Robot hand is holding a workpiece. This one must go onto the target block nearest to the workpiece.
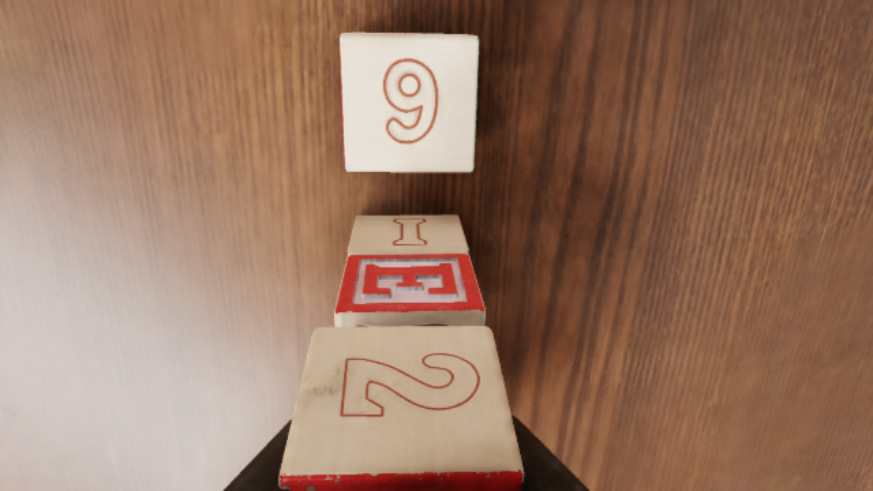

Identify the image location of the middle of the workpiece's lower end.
(403, 392)
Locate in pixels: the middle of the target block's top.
(410, 377)
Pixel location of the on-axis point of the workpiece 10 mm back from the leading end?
(403, 435)
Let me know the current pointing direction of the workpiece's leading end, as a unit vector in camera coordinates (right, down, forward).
[-0.05, -0.47, 0.88]
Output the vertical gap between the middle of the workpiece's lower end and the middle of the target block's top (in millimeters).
11.3
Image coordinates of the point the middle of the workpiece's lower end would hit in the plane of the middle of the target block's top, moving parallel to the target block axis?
(403, 357)
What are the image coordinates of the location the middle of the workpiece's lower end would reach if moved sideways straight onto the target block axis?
(411, 412)
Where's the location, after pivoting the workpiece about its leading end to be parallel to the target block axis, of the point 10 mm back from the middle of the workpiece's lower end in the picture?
(403, 429)
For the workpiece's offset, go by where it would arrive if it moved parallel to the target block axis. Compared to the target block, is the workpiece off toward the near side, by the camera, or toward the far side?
Toward the near side, 4.6 mm.
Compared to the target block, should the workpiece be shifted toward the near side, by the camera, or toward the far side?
Toward the far side, 4.6 mm.
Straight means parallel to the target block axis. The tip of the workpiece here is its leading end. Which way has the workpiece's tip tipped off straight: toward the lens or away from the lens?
Toward the lens, by 7°.
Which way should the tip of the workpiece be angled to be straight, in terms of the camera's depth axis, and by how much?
Away from the camera, 7°
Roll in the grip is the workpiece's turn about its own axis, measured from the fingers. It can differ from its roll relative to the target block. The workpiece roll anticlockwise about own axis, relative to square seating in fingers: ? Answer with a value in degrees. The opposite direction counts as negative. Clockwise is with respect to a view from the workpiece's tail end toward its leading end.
1
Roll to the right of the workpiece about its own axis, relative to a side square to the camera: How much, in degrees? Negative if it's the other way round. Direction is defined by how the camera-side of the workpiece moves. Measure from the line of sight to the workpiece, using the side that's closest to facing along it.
0
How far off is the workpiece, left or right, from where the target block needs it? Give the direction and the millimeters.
1.5 mm left
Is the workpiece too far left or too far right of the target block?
left
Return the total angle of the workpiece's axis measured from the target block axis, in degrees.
7
